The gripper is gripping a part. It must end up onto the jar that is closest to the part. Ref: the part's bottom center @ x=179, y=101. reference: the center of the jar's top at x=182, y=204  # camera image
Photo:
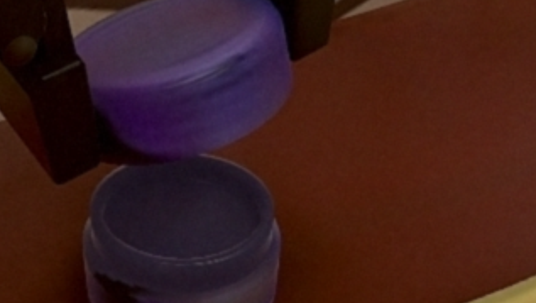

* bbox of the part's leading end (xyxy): [70, 47, 293, 165]
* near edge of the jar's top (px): x=182, y=266
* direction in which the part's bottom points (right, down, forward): [0.24, 0.76, 0.61]
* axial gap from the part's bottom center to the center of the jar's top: 20 mm
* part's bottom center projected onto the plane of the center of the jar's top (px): x=179, y=204
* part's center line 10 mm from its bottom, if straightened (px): x=179, y=40
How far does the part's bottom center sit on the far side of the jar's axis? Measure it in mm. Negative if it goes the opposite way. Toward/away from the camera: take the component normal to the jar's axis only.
0
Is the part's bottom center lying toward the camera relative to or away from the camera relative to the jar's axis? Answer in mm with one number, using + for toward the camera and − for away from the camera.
0
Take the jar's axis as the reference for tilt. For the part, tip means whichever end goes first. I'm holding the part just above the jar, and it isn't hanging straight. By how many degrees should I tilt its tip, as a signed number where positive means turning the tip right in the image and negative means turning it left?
-15°
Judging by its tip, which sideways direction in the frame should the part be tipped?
Left
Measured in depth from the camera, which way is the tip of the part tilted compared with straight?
Toward the camera
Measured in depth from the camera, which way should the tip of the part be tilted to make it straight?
Away from the camera
